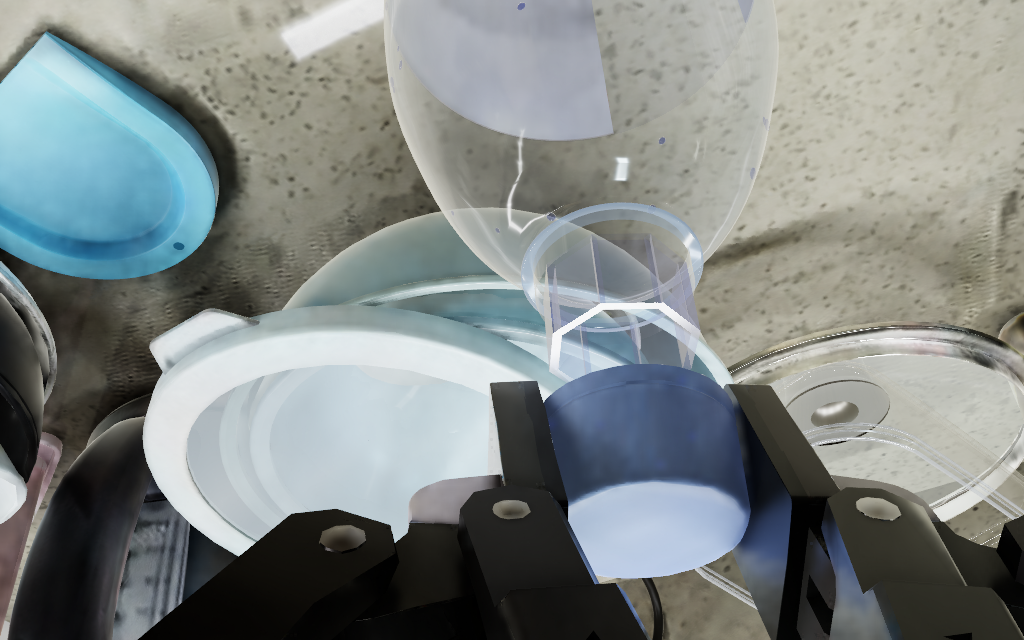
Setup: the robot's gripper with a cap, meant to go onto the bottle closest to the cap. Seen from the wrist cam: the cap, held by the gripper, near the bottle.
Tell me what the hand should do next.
It's lined up and straight, so slide it straight on.
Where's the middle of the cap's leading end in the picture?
(633, 423)
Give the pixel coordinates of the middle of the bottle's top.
(623, 351)
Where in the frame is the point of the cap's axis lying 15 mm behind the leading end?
(643, 511)
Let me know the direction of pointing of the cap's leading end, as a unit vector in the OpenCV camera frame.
[-0.03, -0.77, 0.63]
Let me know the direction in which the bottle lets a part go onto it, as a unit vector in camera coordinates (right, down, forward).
[-0.05, -0.75, 0.65]
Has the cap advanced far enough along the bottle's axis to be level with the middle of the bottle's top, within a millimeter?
no
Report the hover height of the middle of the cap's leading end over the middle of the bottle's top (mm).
14 mm
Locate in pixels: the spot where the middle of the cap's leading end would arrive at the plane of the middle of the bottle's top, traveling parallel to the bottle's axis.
(622, 351)
